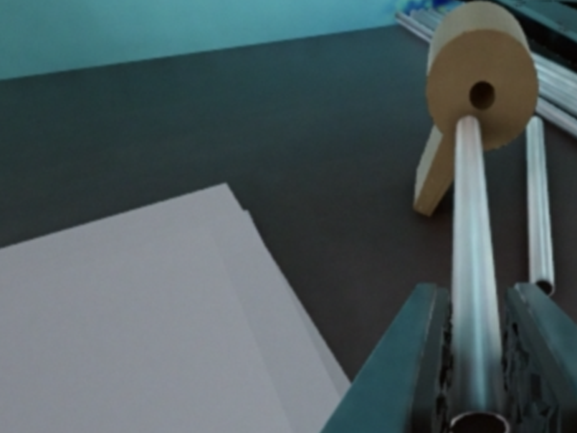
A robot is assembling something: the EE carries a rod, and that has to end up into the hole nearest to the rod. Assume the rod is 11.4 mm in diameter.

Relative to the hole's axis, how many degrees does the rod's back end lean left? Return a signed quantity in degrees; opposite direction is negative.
0
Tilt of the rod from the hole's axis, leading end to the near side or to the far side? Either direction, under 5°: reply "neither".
Far side
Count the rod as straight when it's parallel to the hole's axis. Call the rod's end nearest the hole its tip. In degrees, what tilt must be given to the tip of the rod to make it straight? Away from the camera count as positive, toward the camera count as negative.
-7°
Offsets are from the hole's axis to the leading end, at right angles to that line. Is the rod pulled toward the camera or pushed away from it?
pushed
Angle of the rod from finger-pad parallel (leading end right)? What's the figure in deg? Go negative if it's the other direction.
0
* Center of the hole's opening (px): [482, 95]
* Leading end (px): [468, 128]
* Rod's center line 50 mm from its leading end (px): [469, 169]
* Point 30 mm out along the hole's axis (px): [485, 124]
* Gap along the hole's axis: 0.003 m
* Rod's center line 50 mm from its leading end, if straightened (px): [471, 183]
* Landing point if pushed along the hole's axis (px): [468, 125]
